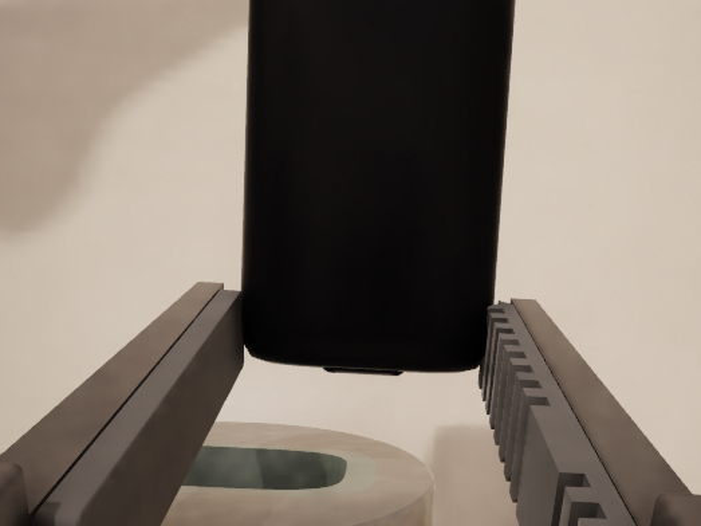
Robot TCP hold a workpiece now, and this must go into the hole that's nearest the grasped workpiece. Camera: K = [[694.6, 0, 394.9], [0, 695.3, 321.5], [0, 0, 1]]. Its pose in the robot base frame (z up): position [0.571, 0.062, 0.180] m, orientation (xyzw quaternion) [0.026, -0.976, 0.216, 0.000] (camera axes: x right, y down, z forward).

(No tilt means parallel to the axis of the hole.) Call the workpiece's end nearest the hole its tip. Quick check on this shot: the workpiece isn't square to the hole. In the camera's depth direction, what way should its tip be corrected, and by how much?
Toward the camera, 4°

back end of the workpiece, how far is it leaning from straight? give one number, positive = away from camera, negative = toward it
-4°

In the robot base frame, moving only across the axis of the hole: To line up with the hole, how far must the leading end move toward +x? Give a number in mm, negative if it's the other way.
+21.5

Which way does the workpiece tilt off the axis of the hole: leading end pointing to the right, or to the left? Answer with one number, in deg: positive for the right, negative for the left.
0

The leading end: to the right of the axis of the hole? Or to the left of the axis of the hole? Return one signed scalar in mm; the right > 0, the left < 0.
+21.3

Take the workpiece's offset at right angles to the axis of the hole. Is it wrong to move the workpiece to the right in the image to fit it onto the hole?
Yes

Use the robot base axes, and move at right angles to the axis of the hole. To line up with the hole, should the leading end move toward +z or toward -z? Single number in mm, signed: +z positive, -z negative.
+0.5

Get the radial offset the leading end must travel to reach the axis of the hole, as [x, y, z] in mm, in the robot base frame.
[21.5, 0.3, 0.5]

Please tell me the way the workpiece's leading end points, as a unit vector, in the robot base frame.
[0.01, 0.85, -0.52]

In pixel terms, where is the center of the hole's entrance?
[215, 464]

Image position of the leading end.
[365, 366]

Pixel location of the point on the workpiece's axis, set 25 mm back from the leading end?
[373, 194]

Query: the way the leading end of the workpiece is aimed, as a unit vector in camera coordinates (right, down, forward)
[-0.05, 0.99, 0.12]

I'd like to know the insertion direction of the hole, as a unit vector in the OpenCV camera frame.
[-0.05, 1.00, 0.05]

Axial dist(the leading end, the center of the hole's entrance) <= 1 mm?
No

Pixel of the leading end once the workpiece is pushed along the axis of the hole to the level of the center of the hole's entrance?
[360, 471]
